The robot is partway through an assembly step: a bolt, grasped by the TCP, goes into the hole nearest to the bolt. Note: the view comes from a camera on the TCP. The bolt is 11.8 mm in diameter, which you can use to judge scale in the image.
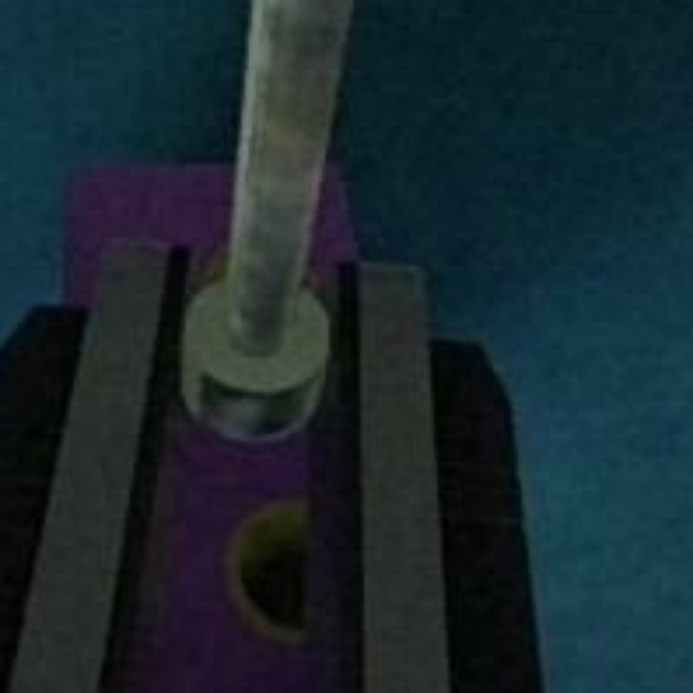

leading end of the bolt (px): [250, 384]
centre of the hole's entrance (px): [302, 568]
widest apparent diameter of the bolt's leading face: 139 px
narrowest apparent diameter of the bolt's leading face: 113 px
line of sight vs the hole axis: 25.7°
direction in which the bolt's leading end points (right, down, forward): [-0.09, 0.64, 0.76]
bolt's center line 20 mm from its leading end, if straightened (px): [273, 221]
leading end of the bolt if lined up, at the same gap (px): [353, 382]
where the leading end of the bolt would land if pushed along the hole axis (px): [224, 571]
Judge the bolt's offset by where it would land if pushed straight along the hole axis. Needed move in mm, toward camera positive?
-2 mm
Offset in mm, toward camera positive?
2 mm
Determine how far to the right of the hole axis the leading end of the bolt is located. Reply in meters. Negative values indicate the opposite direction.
-0.009
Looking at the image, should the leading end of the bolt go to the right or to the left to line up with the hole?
right
